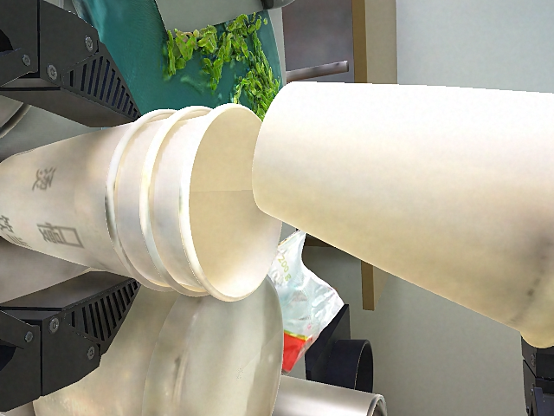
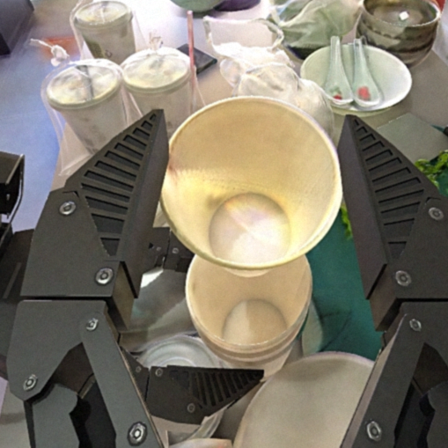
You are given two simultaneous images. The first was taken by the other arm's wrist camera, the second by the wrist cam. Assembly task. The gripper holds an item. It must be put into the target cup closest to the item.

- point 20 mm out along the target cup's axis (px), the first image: [289, 203]
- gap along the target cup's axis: 16.8 mm
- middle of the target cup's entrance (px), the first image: [244, 203]
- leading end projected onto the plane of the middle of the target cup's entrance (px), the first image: [246, 151]
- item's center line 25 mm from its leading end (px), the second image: [249, 222]
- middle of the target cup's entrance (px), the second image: [248, 278]
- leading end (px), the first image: [283, 149]
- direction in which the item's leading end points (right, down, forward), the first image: [-0.90, -0.28, 0.35]
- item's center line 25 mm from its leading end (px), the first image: [343, 164]
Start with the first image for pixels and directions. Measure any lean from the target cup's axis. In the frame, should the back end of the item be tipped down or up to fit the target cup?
up
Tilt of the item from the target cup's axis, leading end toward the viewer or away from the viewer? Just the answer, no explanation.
toward
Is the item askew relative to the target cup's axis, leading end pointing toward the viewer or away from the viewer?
toward
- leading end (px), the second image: [249, 233]
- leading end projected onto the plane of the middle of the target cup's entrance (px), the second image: [250, 247]
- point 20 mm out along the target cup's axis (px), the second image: [247, 263]
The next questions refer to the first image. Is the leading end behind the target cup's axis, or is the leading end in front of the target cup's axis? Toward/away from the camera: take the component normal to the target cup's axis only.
behind
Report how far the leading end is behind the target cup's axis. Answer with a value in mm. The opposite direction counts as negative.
2.7
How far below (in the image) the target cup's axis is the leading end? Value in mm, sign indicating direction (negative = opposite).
-21.1
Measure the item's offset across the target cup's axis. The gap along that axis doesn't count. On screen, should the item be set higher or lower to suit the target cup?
lower
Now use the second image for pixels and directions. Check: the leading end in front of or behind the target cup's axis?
behind
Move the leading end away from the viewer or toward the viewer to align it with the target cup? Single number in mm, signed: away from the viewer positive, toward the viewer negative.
-21.1
